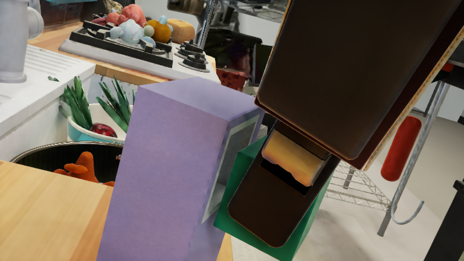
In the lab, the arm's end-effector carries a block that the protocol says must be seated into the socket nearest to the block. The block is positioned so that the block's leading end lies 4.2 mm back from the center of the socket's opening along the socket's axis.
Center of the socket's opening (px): [232, 165]
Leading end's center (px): [240, 177]
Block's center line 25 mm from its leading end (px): [303, 207]
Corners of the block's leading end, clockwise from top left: [237, 151], [265, 134], [242, 198], [212, 226]
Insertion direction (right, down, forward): [-0.90, -0.35, 0.25]
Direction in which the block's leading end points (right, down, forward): [-0.87, -0.39, 0.29]
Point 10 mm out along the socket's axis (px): [257, 175]
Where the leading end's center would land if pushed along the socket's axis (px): [229, 173]
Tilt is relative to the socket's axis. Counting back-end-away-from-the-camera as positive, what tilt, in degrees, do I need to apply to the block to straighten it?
2 degrees
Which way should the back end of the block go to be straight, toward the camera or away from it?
Away from the camera, by 2°.
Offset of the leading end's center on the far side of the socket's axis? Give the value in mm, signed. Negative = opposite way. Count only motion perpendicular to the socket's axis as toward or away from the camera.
1.1
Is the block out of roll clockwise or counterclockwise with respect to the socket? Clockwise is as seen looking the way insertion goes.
Counterclockwise
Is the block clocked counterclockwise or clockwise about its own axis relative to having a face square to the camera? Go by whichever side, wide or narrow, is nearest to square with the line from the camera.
Counterclockwise
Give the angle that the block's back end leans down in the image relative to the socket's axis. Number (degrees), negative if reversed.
3
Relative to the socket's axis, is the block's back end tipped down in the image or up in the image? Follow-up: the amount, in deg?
Down, 3°
